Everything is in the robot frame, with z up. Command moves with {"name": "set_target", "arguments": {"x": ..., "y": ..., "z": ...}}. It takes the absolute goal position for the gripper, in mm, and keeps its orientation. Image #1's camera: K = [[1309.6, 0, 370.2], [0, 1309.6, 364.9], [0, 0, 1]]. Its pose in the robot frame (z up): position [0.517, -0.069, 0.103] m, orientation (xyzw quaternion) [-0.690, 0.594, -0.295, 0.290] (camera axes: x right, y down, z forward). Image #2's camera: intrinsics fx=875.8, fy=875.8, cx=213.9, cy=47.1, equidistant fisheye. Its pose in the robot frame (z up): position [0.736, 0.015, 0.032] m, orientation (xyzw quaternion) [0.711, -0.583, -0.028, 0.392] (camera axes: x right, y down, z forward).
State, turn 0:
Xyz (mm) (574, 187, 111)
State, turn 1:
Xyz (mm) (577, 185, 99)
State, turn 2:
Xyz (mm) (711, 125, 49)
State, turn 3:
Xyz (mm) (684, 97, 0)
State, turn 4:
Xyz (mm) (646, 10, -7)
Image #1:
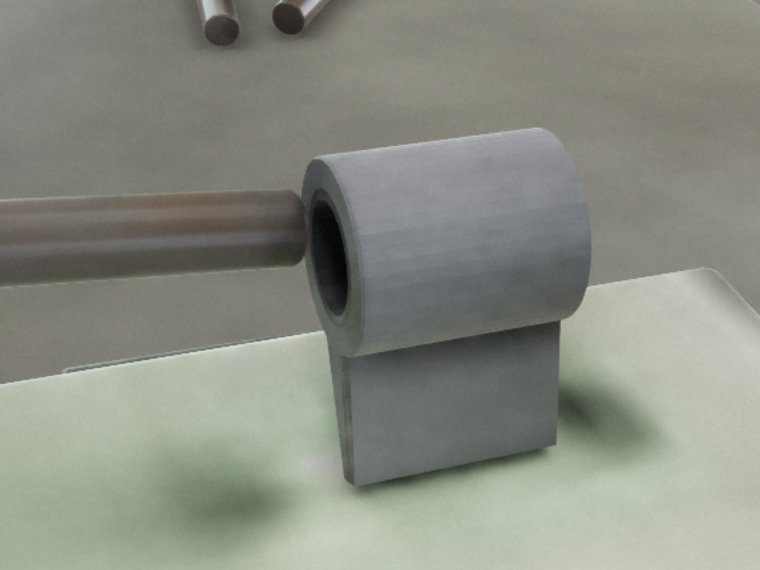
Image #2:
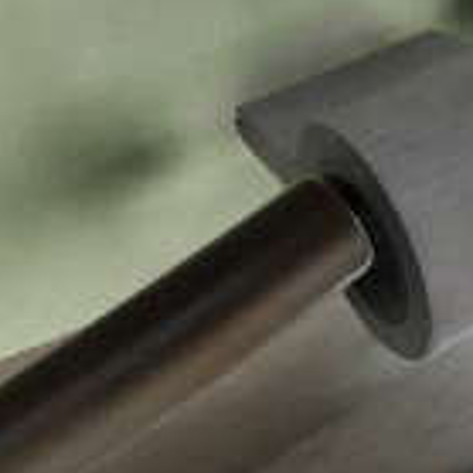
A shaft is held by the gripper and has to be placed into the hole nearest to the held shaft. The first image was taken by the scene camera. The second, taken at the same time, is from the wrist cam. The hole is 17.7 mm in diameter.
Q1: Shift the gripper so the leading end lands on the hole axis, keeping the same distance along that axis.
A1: {"name": "set_target", "arguments": {"x": 639, "y": 7, "z": -8}}
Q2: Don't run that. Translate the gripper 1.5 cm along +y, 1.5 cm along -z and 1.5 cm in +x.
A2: {"name": "set_target", "arguments": {"x": 661, "y": 25, "z": -22}}
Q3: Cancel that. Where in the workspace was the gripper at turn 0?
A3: (574, 187, 111)
